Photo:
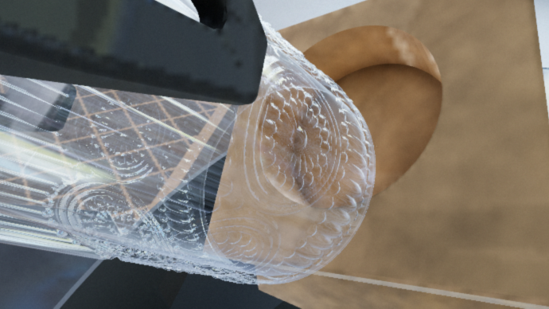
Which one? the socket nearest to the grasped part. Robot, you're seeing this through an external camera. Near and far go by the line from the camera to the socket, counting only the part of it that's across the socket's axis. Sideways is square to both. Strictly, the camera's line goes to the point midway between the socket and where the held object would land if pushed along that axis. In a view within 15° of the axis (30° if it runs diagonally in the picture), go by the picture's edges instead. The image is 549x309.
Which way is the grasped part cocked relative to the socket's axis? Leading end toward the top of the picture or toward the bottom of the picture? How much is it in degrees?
up, 1 deg
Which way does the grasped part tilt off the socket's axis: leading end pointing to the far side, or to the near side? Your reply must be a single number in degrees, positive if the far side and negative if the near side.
5
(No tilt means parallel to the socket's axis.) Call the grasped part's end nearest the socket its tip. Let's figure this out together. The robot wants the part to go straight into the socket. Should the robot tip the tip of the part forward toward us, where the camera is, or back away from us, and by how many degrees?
Forward toward us, 5 degrees.
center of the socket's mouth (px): (335, 109)
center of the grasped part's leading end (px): (276, 174)
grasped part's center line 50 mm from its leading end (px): (178, 125)
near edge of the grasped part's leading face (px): (350, 241)
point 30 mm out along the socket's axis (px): (294, 69)
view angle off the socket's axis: 41 deg
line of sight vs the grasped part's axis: 37 deg
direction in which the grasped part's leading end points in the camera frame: [0.53, 0.35, 0.77]
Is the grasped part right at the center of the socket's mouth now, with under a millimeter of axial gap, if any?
no
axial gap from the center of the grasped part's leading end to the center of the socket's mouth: 8 mm
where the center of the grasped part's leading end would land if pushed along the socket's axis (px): (287, 180)
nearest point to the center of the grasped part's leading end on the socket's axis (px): (326, 100)
